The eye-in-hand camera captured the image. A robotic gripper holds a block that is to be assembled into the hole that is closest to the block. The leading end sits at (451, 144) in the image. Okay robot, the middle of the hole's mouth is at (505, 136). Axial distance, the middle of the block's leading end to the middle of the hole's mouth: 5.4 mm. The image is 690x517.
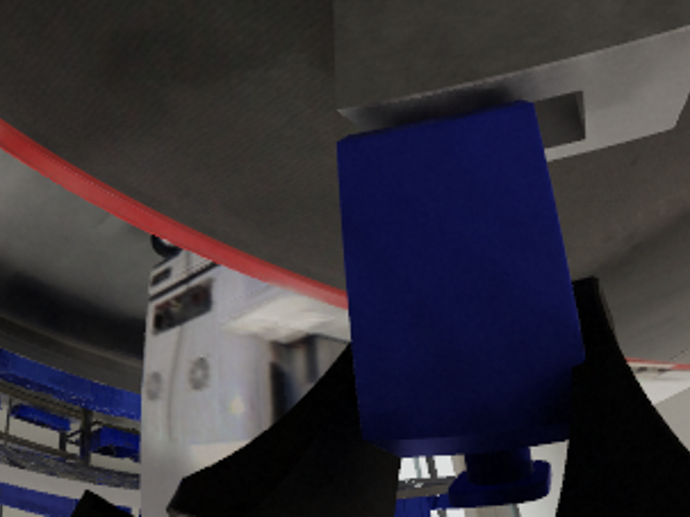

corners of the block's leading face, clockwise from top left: (336, 134), (529, 94), (541, 149), (394, 178)
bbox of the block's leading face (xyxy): [336, 94, 541, 178]
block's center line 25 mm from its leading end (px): (465, 238)
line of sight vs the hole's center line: 73 degrees
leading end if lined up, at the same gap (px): (508, 153)
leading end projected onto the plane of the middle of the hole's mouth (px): (448, 125)
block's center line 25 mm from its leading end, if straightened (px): (464, 239)

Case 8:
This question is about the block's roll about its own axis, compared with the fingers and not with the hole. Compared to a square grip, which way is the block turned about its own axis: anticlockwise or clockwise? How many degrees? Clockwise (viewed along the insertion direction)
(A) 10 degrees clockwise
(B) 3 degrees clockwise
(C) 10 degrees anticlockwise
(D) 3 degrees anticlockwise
A

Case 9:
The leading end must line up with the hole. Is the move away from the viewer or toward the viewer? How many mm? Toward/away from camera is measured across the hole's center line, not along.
Can't tell exactly from this view: probably between 13.0 mm away and 23.0 mm away. I'd look again from closer, or from another side.

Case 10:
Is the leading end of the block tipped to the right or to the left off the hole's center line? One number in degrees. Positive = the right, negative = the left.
-1

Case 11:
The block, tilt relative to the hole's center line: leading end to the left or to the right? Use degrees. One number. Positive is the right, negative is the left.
-1

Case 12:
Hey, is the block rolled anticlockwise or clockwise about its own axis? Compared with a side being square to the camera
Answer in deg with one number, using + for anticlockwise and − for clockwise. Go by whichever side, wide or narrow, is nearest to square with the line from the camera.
9

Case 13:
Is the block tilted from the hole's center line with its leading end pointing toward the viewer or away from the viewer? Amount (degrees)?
1 degree away
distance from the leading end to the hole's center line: 23.5 mm
